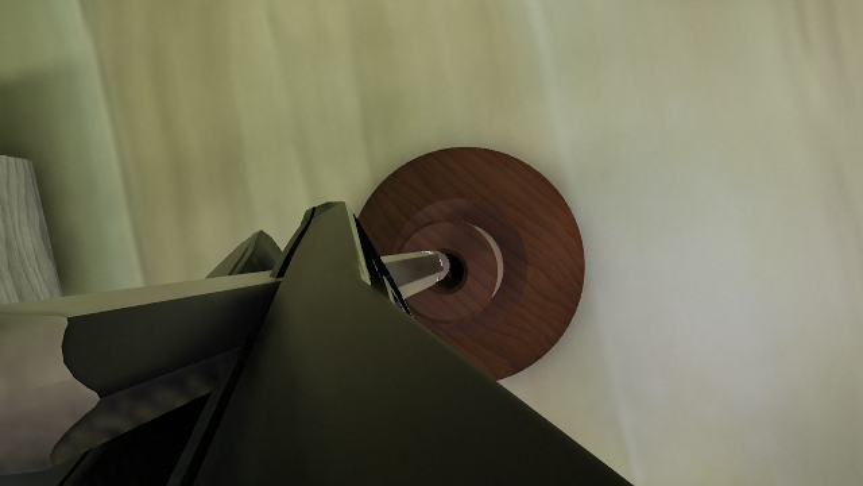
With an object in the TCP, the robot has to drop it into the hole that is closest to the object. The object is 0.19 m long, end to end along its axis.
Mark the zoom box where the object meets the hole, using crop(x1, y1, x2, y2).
crop(380, 190, 520, 330)
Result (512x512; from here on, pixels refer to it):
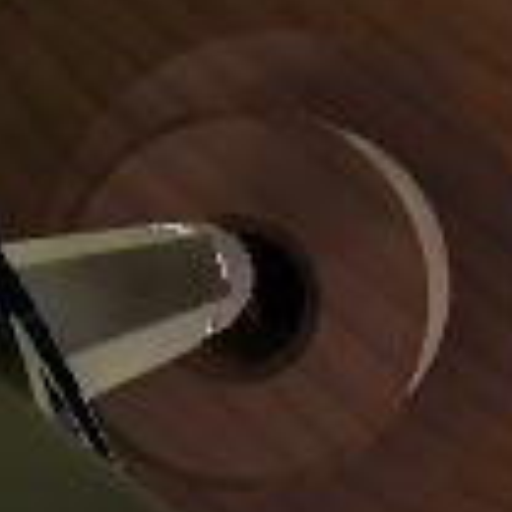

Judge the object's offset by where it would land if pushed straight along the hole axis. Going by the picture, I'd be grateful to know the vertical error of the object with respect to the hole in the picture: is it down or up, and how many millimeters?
Up, 2 mm

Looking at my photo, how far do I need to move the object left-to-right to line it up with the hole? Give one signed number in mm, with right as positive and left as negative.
+2 mm
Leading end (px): (204, 276)
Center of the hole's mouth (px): (236, 299)
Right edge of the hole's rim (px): (312, 299)
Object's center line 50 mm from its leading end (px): (97, 306)
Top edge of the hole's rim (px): (236, 221)
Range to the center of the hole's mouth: 21.3 cm

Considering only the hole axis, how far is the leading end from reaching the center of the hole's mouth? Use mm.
Unclear from nearly end-on: probably 0 to 18 mm. A look from the side would settle it.
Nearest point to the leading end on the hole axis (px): (235, 299)
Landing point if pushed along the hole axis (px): (206, 275)
